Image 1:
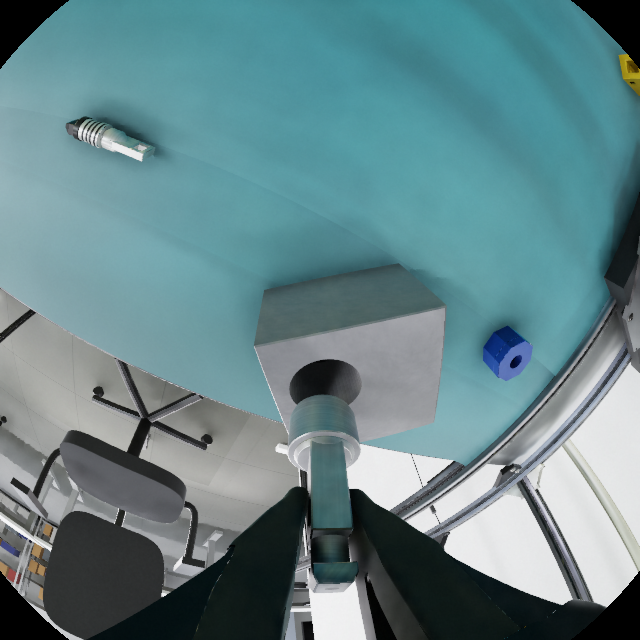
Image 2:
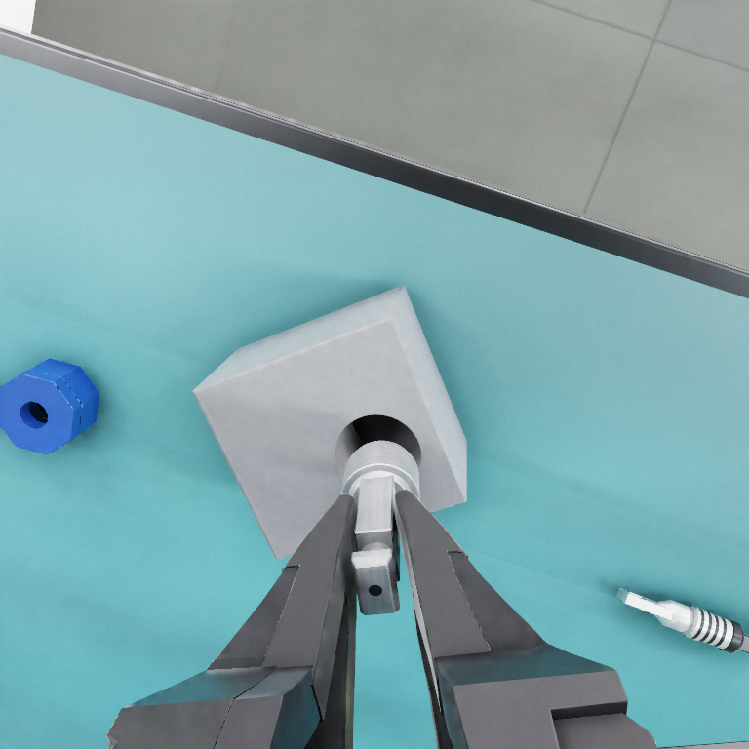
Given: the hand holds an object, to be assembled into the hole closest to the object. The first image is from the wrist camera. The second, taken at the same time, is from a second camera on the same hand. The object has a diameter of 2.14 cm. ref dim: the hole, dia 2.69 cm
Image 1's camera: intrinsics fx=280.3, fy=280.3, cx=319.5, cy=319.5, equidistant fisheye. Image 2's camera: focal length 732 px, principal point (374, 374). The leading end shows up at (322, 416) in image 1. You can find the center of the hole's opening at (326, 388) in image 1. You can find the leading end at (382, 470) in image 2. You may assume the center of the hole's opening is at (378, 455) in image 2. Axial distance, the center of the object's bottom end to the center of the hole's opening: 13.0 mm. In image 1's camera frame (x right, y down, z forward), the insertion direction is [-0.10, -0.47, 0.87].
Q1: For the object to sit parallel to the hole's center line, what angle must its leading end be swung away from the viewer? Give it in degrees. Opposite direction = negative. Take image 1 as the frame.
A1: -4

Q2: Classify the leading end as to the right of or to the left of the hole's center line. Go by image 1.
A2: left

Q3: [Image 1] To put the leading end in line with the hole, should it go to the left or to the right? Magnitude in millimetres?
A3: 2.9 mm right

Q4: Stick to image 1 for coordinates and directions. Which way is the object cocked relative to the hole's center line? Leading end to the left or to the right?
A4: right

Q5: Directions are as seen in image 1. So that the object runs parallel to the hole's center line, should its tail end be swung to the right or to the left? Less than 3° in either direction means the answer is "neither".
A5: right
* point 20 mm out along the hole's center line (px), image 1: (333, 430)
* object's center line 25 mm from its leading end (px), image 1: (325, 478)
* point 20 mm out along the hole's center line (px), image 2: (369, 484)
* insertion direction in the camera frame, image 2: [0.12, -0.31, 0.94]
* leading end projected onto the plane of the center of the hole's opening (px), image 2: (386, 452)
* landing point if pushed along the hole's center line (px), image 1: (318, 390)
